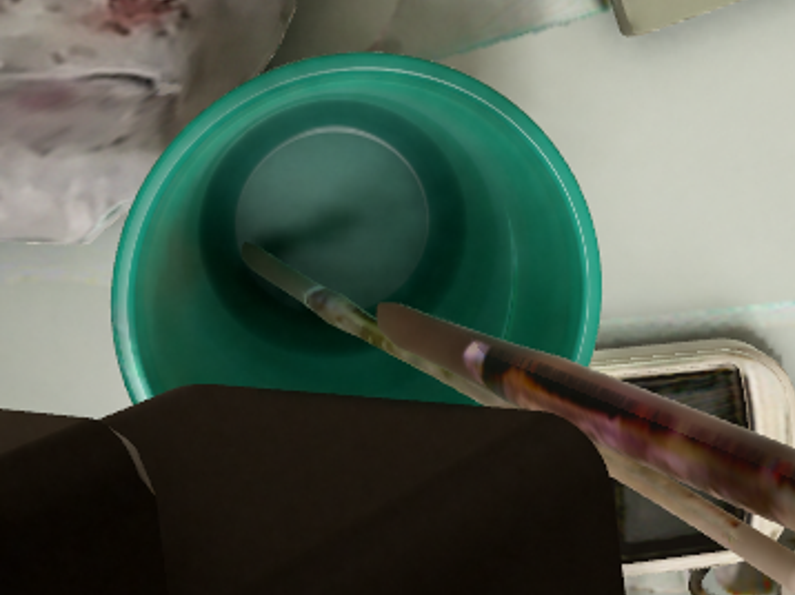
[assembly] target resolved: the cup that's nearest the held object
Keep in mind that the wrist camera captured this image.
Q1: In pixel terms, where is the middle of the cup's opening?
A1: (366, 299)

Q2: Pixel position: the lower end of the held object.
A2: (381, 318)

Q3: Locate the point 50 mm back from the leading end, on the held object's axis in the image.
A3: (517, 374)

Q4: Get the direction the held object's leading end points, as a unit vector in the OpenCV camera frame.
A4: [-0.57, -0.08, 0.82]

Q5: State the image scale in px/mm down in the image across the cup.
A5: 5.6

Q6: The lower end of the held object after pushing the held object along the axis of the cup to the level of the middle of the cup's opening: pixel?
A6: (374, 301)

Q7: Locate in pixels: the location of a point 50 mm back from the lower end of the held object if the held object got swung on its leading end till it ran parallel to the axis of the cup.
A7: (405, 380)

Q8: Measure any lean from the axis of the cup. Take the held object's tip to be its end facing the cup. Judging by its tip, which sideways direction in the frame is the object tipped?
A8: Left

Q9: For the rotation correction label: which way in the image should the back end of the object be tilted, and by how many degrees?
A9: Left, 18.2°

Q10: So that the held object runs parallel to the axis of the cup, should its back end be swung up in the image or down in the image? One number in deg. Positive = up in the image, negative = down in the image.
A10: 0.9

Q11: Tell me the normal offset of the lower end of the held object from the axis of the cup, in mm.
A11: 1.6 mm
